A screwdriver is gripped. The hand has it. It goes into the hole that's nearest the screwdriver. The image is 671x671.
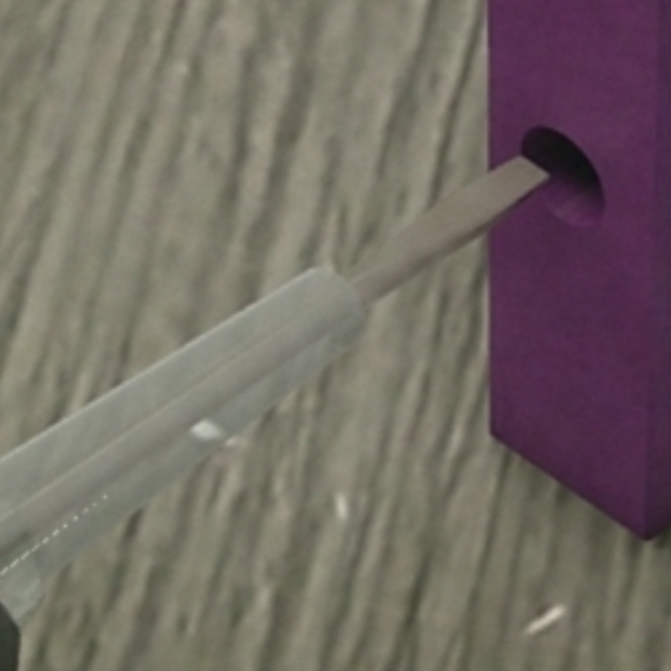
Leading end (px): (534, 167)
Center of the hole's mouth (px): (562, 176)
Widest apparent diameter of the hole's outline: 115 px
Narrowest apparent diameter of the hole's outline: 62 px
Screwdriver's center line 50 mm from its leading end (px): (78, 480)
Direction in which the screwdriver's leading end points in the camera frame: [0.61, -0.43, 0.67]
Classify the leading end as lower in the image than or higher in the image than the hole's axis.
Higher
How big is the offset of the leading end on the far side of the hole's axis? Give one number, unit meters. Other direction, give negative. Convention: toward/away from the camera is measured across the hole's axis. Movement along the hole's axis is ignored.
-0.001
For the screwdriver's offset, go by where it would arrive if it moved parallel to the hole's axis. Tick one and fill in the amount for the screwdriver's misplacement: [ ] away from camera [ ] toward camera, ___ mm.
Toward camera, 1 mm
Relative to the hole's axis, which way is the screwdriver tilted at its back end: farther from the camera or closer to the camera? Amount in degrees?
Closer, 10°
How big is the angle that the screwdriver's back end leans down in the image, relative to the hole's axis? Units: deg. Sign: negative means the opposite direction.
-1
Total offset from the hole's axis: 0.002 m
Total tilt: 10°
